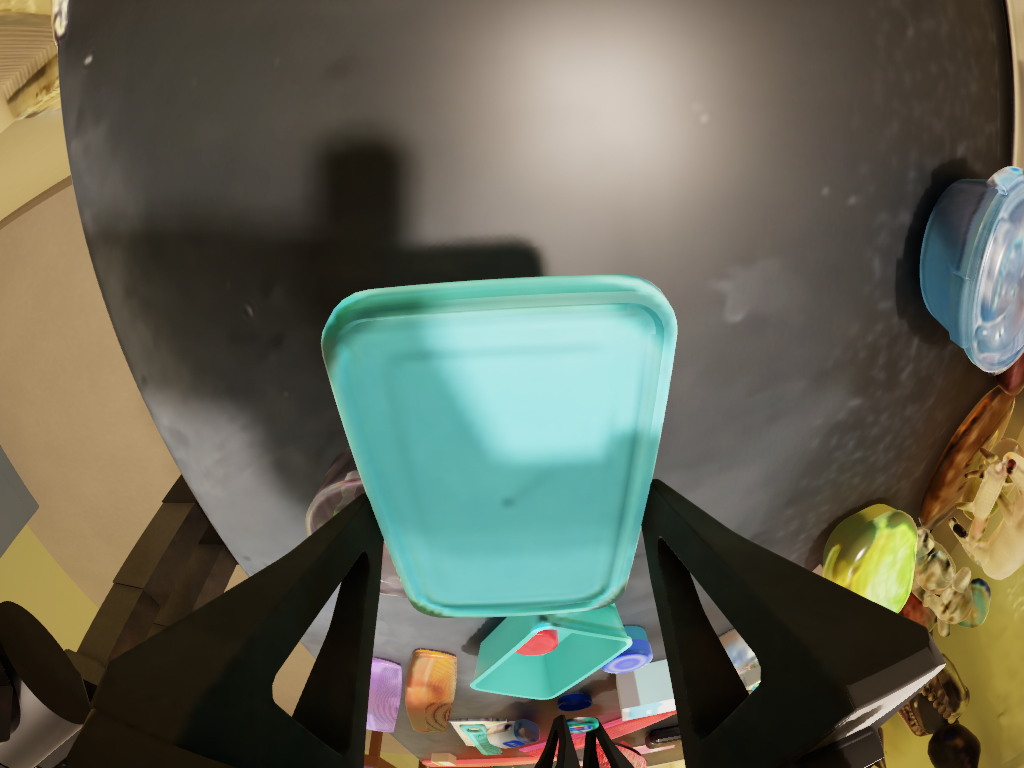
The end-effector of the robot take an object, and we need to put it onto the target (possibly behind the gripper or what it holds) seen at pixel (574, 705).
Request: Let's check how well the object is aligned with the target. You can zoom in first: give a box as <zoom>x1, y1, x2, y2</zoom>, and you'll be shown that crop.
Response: <zoom>530, 668, 630, 768</zoom>
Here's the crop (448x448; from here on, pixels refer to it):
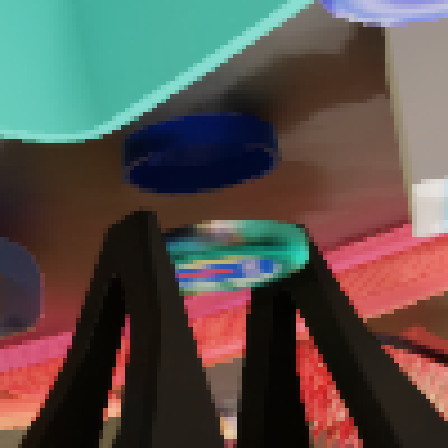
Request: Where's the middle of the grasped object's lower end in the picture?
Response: (219, 245)
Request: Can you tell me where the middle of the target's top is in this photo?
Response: (200, 169)
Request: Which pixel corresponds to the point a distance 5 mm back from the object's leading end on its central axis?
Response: (221, 266)
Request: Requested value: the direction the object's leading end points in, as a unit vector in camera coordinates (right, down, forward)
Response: [0.01, -0.50, 0.87]
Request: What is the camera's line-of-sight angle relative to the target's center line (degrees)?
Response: 71°
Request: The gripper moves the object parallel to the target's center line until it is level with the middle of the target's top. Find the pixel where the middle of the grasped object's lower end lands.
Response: (210, 163)
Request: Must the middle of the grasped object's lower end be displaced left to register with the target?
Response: yes
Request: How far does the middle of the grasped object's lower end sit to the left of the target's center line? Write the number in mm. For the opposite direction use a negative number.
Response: -2
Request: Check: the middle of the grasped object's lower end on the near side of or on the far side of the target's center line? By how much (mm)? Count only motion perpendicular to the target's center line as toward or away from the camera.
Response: Can't tell exactly from this view: probably between 13 mm to the near side and 1 mm to the far side. I'd look again from closer, or from another side.
